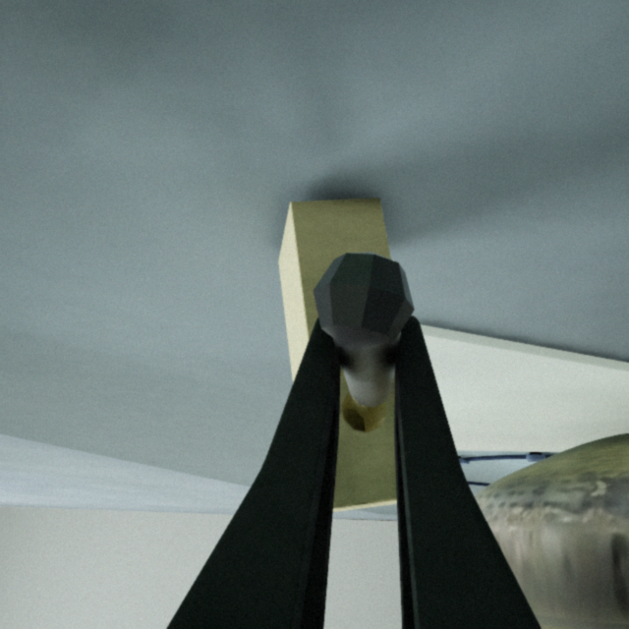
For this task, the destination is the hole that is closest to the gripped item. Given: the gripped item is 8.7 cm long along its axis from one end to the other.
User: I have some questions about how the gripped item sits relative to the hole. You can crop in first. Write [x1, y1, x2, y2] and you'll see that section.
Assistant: [310, 310, 480, 480]
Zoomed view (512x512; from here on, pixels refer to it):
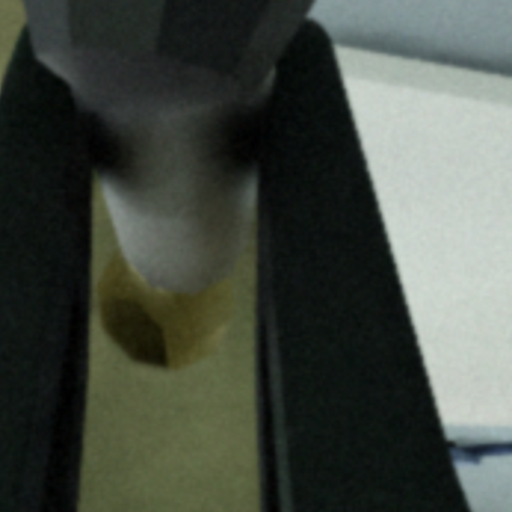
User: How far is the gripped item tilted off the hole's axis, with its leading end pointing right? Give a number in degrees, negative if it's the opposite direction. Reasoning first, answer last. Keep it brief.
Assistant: Leading end at [183, 229]
50 mm back along its center line: [172, 107]
If it were straight, that would be at [359, 41]
The difference has a component of 183.9 px left
At about 16.2 px/mm, that's 183.9 / 16.2 = 11.4 mm
Its rear end leans asin(11.4 / 50) = 13° that way, so its leading end points right
Final answer: 13
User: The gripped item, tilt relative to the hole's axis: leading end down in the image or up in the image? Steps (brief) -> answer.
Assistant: Leading end at [183, 229]
50 mm back along its center line: [172, 107]
If it were straight, that would be at [359, 41]
The difference has a component of 66.9 px down in the image
At about 15.84 px/mm, that's 66.9 / 15.84 = 4.2 mm
Its rear end leans asin(4.2 / 50) = 5° that way, so its leading end points up in the image
Final answer: up
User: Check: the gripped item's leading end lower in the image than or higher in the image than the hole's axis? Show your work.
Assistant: Leading end at [183, 229], hole at [166, 299]
Gap along the axis ≈ 18.2 mm
Pushed straight in, it lands at [141, 273]
Its miss has a component of 25.7 px up in the image
Scale that way ≈ 10.6 px/mm
Offset = 25.7 / 10.6 = 2.4 mm
Final answer: higher
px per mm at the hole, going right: 10.5
